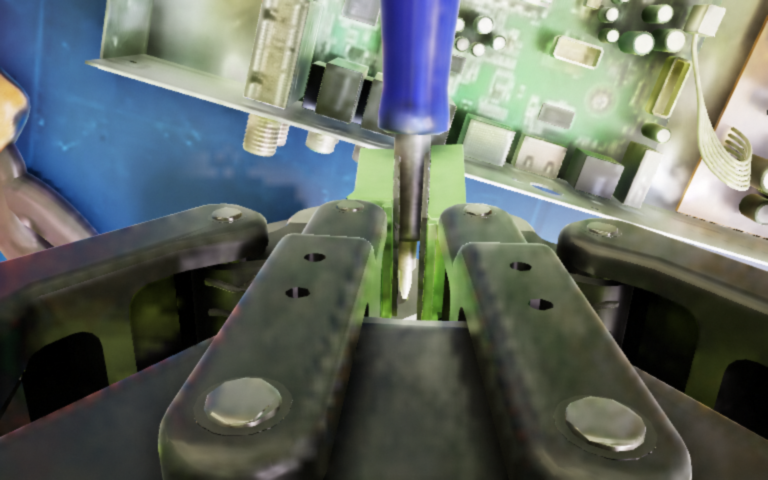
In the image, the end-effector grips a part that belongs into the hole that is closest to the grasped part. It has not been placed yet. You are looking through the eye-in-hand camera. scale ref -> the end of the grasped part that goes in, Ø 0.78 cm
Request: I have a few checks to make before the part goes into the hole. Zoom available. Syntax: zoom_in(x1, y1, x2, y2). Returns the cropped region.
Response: zoom_in(270, 180, 530, 440)
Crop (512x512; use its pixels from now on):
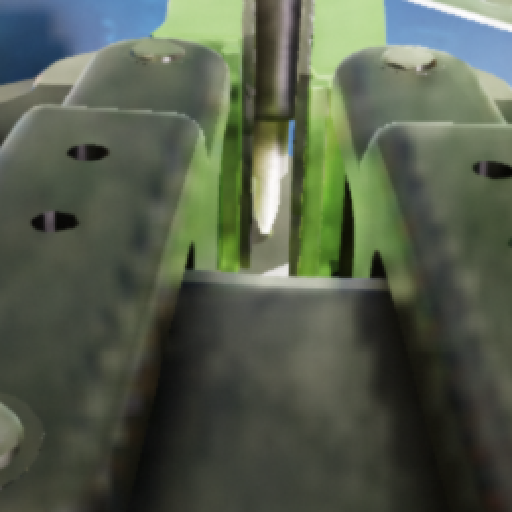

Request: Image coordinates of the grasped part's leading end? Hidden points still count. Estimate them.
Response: (264, 232)

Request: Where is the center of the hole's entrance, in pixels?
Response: (235, 230)

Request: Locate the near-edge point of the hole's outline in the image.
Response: (234, 246)

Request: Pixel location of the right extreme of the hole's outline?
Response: (272, 231)

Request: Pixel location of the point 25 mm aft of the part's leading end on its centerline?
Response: (275, 20)

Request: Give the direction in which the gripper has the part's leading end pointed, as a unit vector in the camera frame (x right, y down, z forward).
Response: [-0.04, 0.97, 0.22]

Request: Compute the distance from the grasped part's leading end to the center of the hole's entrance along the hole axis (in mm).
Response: 5.0 mm

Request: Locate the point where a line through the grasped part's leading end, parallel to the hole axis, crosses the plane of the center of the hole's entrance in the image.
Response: (262, 270)

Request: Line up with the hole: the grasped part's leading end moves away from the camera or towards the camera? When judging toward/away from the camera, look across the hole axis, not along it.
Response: away

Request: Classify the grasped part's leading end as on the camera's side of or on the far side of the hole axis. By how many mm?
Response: camera's side, 10.9 mm

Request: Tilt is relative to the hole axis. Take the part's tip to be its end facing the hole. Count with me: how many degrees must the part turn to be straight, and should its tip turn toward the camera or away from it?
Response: 7.1 degrees, away from the camera.

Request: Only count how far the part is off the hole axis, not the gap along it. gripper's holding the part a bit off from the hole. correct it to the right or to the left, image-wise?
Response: to the left

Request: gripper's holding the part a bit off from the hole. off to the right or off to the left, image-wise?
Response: to the right
